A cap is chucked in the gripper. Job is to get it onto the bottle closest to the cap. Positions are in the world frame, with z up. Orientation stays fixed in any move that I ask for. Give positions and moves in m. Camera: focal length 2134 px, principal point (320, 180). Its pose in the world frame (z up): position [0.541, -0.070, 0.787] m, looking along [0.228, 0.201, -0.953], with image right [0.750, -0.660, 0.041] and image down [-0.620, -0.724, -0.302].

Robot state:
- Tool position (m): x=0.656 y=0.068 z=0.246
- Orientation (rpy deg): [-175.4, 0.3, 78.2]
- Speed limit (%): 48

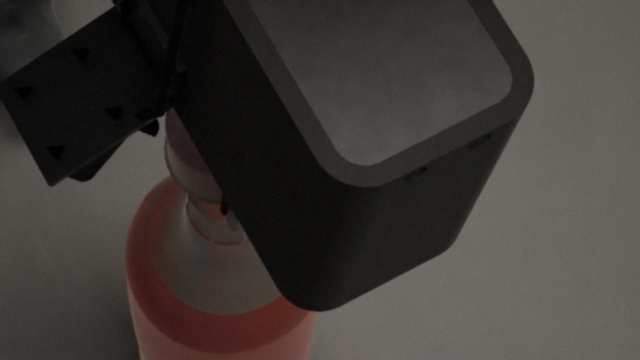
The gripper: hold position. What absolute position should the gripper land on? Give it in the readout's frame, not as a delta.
x=0.656 y=0.068 z=0.246

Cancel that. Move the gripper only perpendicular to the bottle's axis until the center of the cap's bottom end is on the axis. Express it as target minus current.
x=0.000 y=-0.002 z=0.000
